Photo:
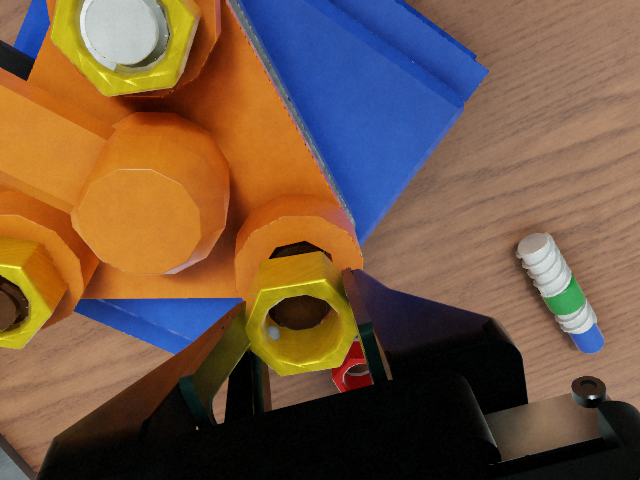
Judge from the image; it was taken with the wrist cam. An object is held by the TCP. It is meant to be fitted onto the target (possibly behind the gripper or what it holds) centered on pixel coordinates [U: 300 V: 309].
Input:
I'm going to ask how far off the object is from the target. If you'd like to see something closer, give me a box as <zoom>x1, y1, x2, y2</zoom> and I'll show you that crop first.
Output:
<zoom>220, 210, 380, 370</zoom>
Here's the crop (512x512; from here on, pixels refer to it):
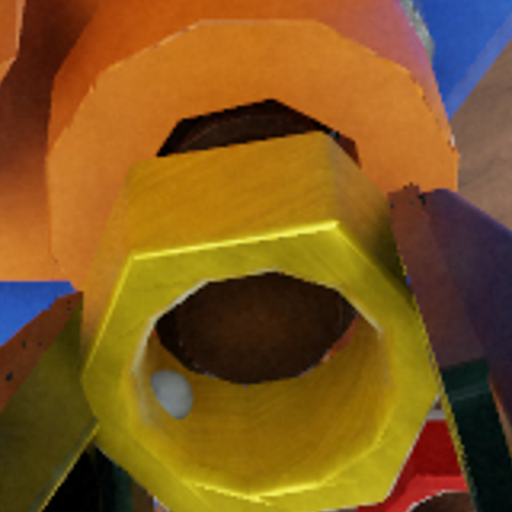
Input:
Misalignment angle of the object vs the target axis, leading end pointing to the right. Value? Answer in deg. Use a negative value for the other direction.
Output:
0.7
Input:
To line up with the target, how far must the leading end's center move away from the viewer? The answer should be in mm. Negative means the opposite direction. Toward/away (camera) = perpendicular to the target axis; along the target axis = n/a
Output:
5.3
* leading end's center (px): [254, 282]
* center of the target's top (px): [259, 319]
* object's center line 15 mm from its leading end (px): [261, 379]
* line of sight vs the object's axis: 33.0°
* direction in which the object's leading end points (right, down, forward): [-0.07, -0.45, 0.89]
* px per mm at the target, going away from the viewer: 8.8
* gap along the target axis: 1.8 mm
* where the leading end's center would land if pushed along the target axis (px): [253, 272]
